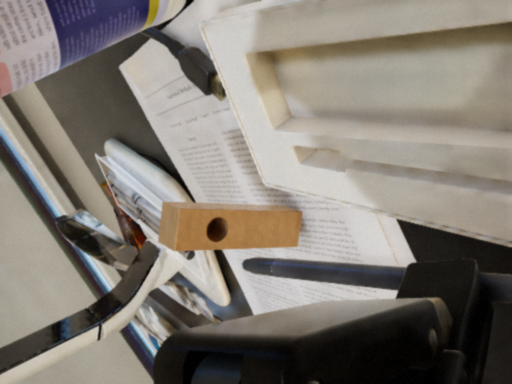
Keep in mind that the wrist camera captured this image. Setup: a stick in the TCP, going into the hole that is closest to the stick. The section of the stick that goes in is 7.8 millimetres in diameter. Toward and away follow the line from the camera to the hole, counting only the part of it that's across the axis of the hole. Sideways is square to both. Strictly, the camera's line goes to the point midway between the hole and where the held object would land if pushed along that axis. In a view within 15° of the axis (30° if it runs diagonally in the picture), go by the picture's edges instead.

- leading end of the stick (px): (244, 264)
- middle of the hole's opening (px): (217, 229)
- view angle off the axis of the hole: 35°
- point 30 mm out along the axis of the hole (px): (250, 244)
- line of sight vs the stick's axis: 42°
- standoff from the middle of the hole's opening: 29.8 mm
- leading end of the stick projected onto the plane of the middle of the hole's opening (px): (212, 248)
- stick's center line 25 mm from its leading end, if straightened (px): (277, 281)
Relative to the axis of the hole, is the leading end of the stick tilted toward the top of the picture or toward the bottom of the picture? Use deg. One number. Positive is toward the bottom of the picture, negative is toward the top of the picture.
14
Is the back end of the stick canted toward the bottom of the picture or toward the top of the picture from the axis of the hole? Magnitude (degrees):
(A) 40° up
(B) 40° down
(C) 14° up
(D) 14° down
C
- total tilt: 14°
